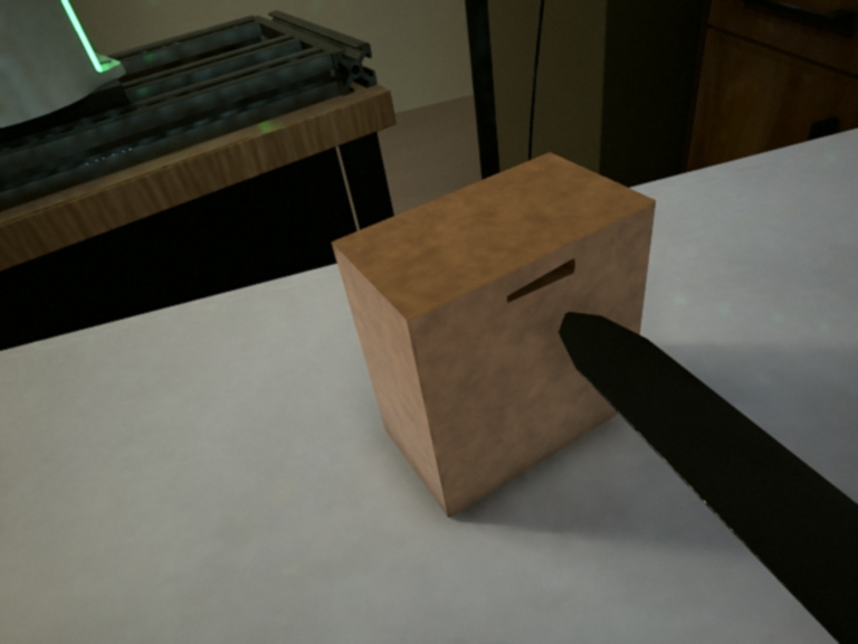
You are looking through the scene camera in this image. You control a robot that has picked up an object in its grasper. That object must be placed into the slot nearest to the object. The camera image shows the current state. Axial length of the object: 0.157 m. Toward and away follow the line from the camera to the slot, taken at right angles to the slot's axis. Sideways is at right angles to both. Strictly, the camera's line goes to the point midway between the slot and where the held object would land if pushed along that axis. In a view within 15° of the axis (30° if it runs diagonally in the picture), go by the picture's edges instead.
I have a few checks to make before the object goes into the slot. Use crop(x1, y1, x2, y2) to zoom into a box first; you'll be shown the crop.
crop(410, 160, 820, 570)
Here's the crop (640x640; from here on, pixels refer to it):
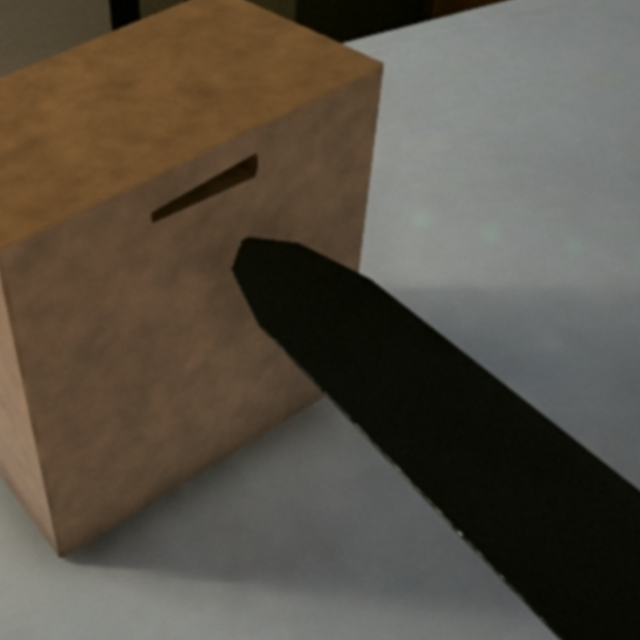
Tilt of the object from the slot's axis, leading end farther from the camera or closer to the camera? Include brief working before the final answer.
If it were straight, the object would be seen about 55° from end-on
It's seen about 46° from end-on
Its back end leans 55 - 46 = 9° closer to the camera, so its leading end points farther from the camera
So: Farther
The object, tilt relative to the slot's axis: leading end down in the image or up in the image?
Up
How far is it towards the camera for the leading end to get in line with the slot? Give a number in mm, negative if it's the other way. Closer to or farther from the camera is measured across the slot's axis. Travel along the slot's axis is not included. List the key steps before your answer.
Leading end at [245, 238], slot at [205, 193]
Gap along the axis ≈ 11.2 mm
Pushed straight in, it lands at [193, 200]
Its miss has a component of 5.6 px closer to the camera
Scale that way ≈ 4.42 px/mm
Offset = 5.6 / 4.42 = 1.3 mm
So: -1.3
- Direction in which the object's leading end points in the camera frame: [-0.35, -0.51, 0.79]
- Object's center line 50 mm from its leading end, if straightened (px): [592, 491]
